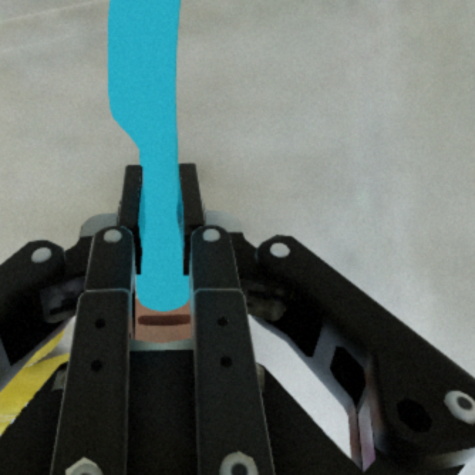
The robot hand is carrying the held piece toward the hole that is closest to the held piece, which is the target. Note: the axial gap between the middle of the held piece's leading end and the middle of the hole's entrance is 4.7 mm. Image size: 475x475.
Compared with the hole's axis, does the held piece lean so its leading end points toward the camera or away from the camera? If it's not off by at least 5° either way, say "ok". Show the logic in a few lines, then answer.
Leading end at (164, 307)
50 mm back along its center line: (161, 231)
If it were straight, that would be at (161, 215)
The difference has a component of 13.5 px toward the camera
At about 1.14 px/mm, that's 13.5 / 1.14 = 11.8 mm
Its rear end leans asin(11.8 / 50) = 14° that way, so its leading end points away from the camera
Final answer: away
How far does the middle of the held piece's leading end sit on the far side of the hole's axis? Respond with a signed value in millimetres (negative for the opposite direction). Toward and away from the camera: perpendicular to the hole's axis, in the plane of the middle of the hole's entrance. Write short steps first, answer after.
Leading end at (164, 307), hole at (165, 320)
Gap along the axis ≈ 4.7 mm
Pushed straight in, it lands at (164, 315)
Its miss has a component of 4.7 px away from the camera
Scale that way ≈ 1.5 px/mm
Offset = 4.7 / 1.5 = 3.1 mm
Final answer: 3.1
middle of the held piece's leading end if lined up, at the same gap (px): (165, 312)
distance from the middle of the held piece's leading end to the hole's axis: 3.2 mm
